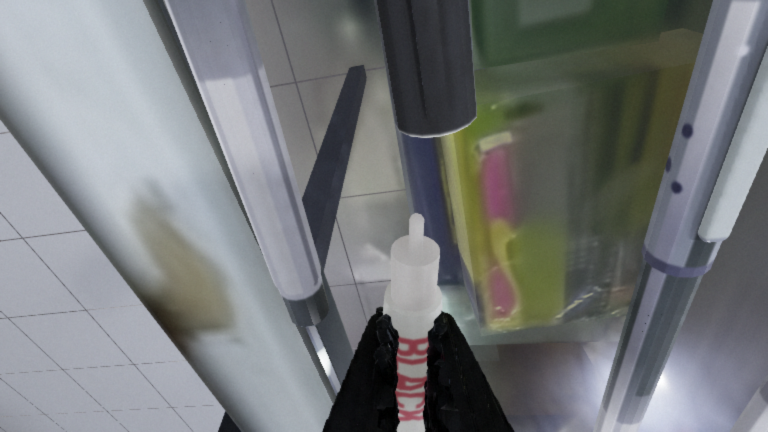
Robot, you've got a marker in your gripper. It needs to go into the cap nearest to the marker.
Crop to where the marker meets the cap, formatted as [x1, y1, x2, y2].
[240, 10, 600, 370]
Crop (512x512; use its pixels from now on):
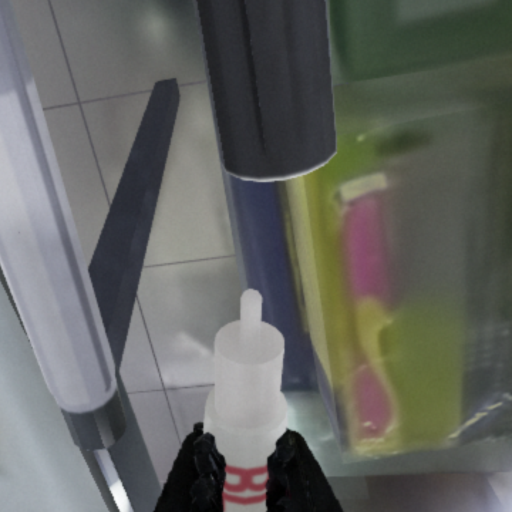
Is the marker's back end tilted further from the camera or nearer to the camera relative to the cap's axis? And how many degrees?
0°
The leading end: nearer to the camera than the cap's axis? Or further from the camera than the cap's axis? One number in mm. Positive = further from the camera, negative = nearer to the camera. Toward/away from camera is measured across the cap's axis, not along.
-2.4
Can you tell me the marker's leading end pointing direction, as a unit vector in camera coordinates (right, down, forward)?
[-0.01, -0.81, -0.58]
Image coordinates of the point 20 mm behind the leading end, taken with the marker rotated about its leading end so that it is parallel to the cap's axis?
(275, 424)
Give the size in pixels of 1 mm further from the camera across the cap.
4.5
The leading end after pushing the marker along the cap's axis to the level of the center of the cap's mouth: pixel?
(231, 176)
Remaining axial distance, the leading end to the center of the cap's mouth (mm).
12.5 mm
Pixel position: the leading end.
(251, 290)
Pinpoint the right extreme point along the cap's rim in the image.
(328, 148)
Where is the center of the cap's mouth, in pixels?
(279, 156)
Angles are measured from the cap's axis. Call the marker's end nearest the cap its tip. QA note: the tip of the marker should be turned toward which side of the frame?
Left
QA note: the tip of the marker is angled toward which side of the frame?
Right
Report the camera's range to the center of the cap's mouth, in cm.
5.4 cm
